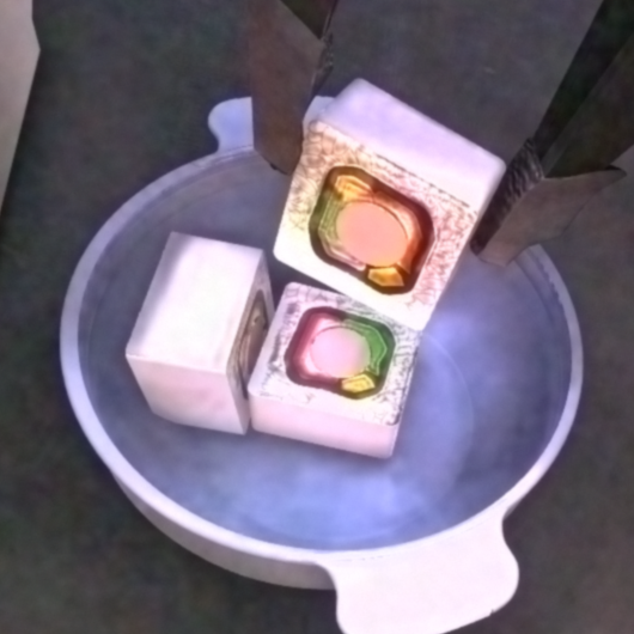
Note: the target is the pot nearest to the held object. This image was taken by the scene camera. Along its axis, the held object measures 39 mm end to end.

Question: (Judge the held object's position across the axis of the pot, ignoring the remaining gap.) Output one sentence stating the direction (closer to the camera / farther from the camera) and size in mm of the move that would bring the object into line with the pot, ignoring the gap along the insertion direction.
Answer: Move it 9.6 mm closer to the camera.

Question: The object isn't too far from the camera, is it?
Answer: Yes, it is.

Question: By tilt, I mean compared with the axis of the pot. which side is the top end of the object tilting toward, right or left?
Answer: right

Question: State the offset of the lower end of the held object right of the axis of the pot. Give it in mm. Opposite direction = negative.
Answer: 1.9

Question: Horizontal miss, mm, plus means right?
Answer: 1.9 mm

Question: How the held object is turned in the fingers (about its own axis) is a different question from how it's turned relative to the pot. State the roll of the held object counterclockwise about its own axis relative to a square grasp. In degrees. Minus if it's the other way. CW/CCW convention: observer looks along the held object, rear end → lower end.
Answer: -13.8

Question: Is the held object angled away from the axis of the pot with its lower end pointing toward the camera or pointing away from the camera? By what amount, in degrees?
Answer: Toward, 11.1°
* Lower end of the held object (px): (366, 270)
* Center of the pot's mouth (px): (351, 325)
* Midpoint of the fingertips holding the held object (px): (380, 221)
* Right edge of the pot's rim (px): (575, 357)
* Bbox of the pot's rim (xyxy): [79, 147, 570, 550]
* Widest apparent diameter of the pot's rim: 492 px
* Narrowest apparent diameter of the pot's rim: 400 px
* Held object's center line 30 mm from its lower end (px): (403, 173)
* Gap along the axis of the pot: 10.4 mm
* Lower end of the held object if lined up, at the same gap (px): (354, 301)
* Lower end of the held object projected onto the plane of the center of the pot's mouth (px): (363, 294)
